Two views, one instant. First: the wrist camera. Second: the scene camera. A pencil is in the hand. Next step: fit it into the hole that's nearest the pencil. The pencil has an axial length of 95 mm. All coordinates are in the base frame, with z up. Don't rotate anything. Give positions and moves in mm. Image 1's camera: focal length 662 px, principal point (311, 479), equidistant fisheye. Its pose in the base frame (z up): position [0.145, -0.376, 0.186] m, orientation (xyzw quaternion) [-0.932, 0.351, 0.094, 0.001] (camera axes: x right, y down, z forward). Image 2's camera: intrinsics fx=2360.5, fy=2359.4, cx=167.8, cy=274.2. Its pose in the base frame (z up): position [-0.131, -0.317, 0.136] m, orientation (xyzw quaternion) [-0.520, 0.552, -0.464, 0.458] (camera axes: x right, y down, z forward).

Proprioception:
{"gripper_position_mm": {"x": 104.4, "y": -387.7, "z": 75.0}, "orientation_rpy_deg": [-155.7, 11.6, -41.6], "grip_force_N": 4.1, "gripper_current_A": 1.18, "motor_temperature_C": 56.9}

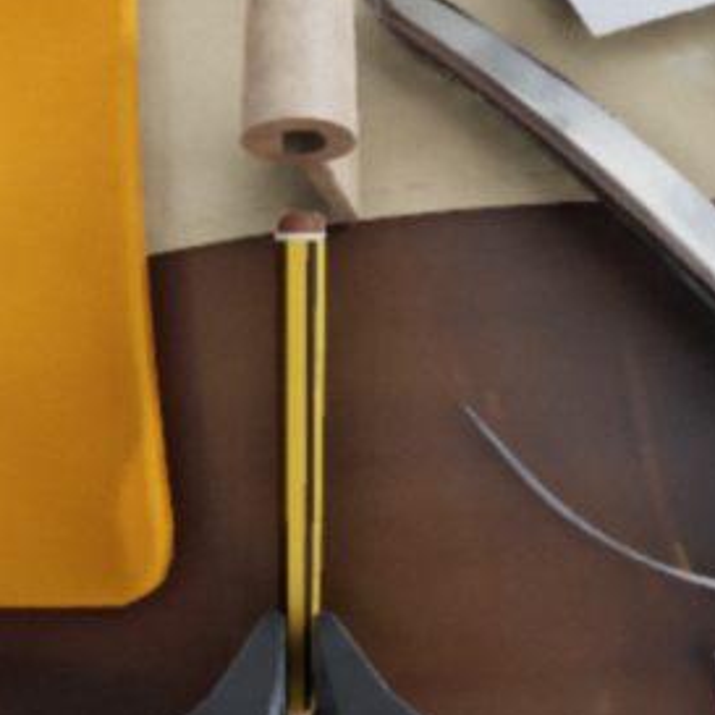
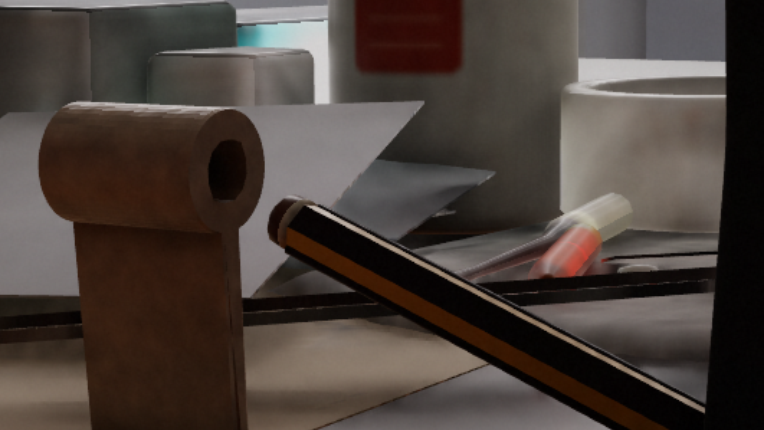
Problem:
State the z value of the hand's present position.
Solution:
75.0 mm
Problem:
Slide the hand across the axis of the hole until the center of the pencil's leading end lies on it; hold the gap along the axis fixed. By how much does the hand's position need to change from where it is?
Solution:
{"x": 0.5, "y": -0.5, "z": 5.0}
